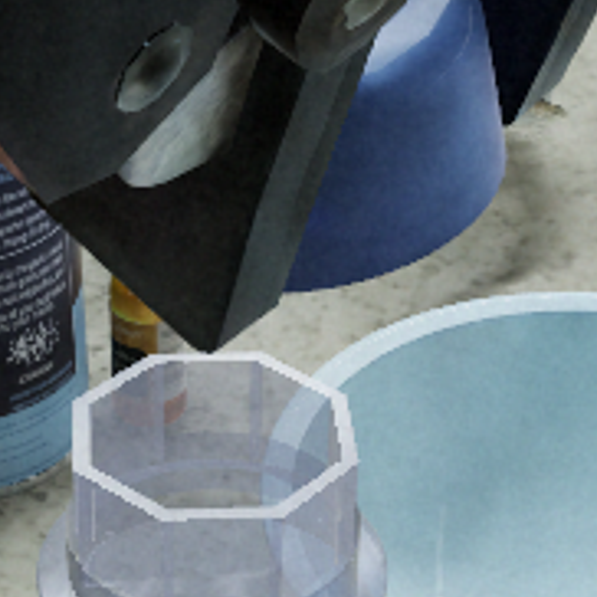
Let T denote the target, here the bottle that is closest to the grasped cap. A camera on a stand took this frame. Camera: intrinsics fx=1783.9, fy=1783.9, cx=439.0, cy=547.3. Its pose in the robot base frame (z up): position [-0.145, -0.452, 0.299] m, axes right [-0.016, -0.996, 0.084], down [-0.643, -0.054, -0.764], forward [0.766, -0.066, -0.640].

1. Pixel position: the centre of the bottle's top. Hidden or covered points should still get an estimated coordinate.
[214, 431]
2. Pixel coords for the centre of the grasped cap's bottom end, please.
[318, 180]
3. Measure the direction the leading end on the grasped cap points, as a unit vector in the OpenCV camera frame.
[0.13, 0.70, 0.70]
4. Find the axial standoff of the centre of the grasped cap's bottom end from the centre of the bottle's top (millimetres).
22.2
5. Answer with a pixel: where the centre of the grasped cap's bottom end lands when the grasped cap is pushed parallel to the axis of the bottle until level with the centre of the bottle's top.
[309, 395]
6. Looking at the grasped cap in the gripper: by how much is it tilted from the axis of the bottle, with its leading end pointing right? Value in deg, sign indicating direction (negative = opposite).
13
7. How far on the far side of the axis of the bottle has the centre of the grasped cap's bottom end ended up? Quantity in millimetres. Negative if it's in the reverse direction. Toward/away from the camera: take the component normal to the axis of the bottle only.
6.0
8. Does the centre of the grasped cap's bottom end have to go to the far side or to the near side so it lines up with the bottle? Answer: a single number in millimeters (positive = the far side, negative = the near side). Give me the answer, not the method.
-6.0
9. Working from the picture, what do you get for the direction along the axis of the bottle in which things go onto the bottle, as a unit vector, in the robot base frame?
[0.00, 0.00, -1.00]
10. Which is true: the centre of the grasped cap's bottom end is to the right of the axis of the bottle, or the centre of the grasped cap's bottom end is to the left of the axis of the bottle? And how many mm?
8.5 mm right
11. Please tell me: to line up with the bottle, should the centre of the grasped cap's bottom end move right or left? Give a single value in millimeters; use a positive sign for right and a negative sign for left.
-8.5
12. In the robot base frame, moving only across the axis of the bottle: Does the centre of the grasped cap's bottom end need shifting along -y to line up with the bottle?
no
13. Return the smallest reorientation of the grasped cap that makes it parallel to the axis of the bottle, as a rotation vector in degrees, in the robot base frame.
[13, 5, 0]
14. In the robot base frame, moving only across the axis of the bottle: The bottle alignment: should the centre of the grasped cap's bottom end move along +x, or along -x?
-x
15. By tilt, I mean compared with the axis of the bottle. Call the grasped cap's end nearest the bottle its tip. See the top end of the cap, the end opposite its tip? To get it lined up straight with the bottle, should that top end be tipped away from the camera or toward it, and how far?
Away from the camera, 4 degrees.
